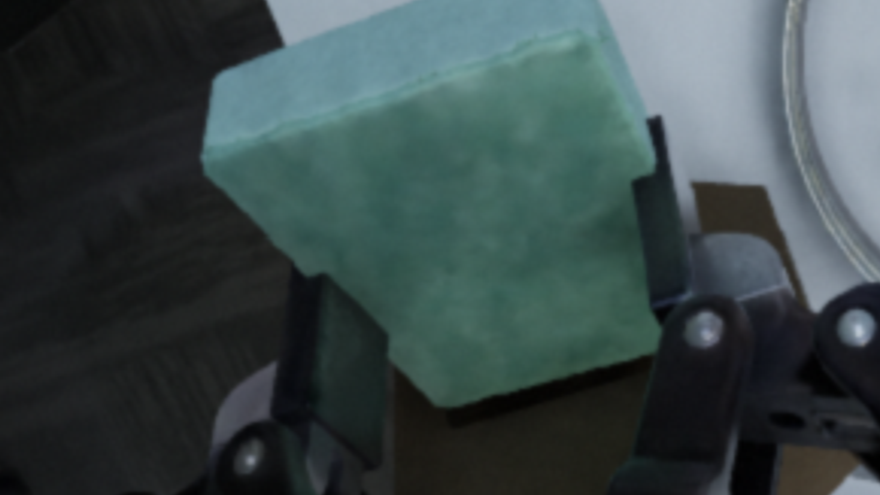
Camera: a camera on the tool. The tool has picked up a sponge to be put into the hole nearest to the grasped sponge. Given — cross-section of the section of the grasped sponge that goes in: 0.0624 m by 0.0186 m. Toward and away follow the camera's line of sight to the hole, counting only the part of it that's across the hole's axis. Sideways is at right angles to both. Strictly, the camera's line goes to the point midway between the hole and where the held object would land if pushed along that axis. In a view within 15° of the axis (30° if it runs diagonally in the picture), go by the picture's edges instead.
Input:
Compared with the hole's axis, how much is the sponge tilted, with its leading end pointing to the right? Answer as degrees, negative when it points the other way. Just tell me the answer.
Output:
-1
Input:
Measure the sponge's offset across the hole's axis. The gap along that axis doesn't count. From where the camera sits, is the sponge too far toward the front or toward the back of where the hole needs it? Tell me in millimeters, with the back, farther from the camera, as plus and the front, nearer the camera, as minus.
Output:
-2 mm
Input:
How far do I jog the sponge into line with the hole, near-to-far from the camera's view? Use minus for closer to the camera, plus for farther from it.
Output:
+2 mm
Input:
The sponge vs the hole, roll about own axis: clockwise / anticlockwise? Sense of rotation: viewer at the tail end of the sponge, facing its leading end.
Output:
Clockwise
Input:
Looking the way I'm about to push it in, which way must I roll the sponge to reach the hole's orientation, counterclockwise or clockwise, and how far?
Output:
Counterclockwise, 2°.
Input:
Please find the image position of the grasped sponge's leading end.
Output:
x=580, y=340
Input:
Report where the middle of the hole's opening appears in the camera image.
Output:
x=587, y=347
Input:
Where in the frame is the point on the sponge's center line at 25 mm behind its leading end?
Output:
x=534, y=273
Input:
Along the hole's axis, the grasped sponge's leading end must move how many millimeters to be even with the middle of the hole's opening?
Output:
5 mm
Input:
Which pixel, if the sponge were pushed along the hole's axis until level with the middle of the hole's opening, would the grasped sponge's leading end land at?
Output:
x=589, y=353
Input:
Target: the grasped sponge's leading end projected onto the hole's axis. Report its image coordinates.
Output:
x=578, y=334
